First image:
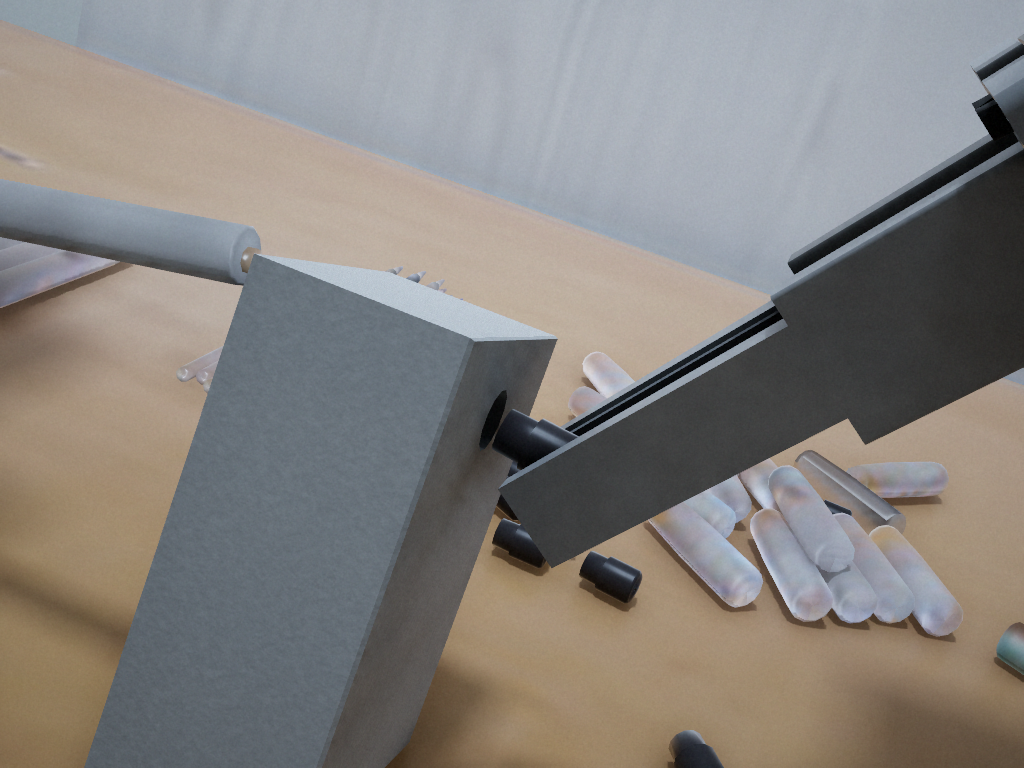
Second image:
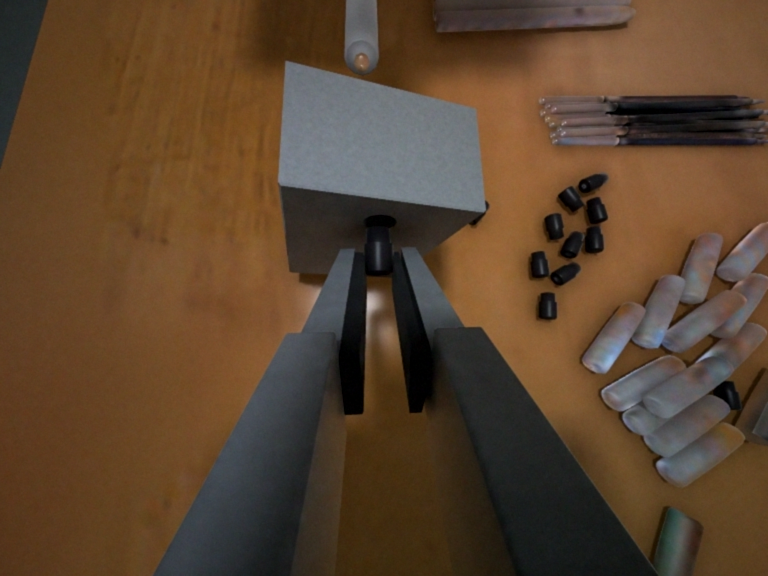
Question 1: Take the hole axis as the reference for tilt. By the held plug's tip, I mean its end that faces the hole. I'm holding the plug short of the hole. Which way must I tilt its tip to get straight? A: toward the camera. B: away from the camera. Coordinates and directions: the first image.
B
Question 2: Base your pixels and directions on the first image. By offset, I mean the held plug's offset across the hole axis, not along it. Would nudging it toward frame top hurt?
No
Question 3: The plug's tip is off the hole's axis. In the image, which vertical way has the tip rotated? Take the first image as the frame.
Up
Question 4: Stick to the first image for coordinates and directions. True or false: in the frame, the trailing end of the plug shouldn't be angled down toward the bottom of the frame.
True
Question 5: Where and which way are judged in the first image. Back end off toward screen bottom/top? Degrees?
Toward screen bottom, 5°
